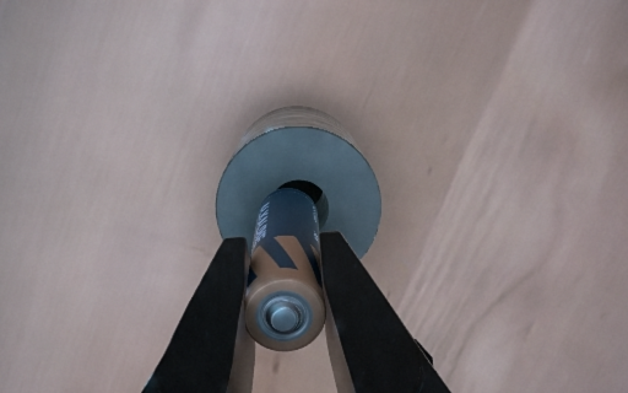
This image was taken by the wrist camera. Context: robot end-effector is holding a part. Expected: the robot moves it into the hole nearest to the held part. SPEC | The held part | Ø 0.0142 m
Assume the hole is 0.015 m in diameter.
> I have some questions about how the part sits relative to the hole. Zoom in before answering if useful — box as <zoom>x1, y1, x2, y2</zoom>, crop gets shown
<zoom>160, 110, 380, 330</zoom>
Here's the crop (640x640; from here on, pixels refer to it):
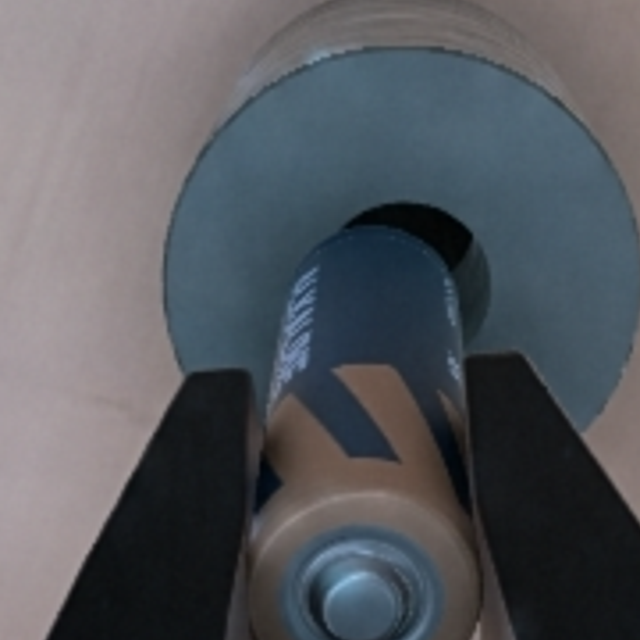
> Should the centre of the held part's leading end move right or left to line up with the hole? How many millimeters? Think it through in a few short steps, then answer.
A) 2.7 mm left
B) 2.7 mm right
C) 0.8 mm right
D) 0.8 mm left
Leading end at (372, 305), hole at (404, 288)
Gap along the axis ≈ 6.1 mm
Pushed straight in, it lands at (372, 286)
Its miss has a component of 31.7 px left
Scale that way ≈ 11.7 px/mm
Offset = 31.7 / 11.7 = 2.7 mm
Answer: B
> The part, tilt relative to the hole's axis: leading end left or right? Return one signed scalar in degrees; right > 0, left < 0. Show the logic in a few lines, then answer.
Leading end at (372, 305)
50 mm back along its center line: (361, 608)
If it were straight, that would be at (367, 534)
The difference has a component of 7.3 px left
At about 17.58 px/mm, that's 7.3 / 17.58 = 0.4 mm
Its back end leans asin(0.4 / 50) = 0° that way
Answer: 0
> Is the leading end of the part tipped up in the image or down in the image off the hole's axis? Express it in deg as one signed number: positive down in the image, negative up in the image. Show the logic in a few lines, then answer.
Leading end at (372, 305)
50 mm back along its center line: (361, 608)
If it were straight, that would be at (367, 534)
The difference has a component of 75.6 px down in the image
At about 16.51 px/mm, that's 75.6 / 16.51 = 4.6 mm
Its back end leans asin(4.6 / 50) = 5° that way, so its leading end points up in the image
Answer: -5
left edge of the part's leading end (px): (285, 305)
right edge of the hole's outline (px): (491, 287)
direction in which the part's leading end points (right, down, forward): [-0.03, -0.32, 0.95]
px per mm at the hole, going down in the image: 11.4
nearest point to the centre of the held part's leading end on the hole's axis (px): (405, 306)
